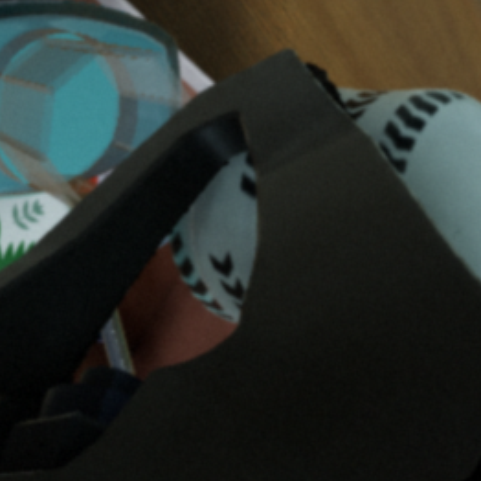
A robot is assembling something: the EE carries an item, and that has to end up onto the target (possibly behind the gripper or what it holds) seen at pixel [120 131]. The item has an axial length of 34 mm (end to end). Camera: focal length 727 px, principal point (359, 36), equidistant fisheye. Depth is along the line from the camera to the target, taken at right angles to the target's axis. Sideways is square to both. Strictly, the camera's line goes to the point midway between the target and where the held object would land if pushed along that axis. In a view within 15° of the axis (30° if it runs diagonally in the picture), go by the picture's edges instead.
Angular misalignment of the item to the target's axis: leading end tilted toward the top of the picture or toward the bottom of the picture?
down
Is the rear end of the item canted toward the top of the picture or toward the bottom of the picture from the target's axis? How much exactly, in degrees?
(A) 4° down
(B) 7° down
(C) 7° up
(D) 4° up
C
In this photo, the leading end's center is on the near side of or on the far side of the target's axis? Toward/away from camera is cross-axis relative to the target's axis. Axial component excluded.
far side
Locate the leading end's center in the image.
(261, 210)
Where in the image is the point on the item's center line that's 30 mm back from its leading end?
(430, 228)
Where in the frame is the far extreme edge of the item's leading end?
(341, 232)
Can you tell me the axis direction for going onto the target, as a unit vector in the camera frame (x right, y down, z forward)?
[-0.70, -0.03, 0.71]
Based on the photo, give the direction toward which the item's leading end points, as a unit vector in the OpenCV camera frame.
[-0.72, 0.10, 0.69]
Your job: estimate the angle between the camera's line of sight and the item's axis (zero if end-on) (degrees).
39°
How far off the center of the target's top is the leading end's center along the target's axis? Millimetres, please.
16.5 mm
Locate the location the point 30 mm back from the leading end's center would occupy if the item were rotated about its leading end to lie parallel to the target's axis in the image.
(426, 262)
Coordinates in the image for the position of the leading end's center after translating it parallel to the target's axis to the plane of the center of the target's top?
(199, 188)
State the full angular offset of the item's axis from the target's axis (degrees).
7°
